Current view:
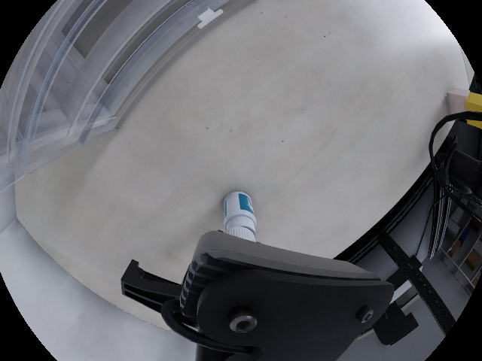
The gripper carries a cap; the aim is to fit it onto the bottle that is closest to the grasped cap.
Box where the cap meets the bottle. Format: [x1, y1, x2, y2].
[200, 170, 300, 270]
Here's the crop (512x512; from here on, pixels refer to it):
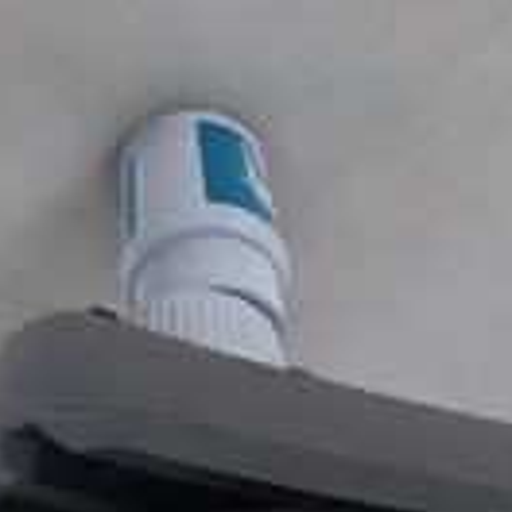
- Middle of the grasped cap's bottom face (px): [192, 356]
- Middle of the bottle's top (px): [212, 342]
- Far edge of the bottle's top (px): [217, 393]
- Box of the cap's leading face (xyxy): [105, 288, 279, 417]
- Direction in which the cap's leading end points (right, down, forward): [-0.07, -0.37, 0.93]
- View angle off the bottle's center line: 43 degrees
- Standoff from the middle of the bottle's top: 1.4 mm
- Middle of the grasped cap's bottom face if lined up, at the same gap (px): [212, 347]
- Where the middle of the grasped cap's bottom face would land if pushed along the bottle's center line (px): [192, 351]
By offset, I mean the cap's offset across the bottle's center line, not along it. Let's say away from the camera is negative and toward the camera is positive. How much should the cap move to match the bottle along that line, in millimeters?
+2.0 mm
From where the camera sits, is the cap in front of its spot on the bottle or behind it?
behind
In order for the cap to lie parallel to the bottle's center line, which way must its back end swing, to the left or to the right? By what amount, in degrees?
0 degrees
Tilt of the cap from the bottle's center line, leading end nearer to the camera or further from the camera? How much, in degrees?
Further, 3 degrees
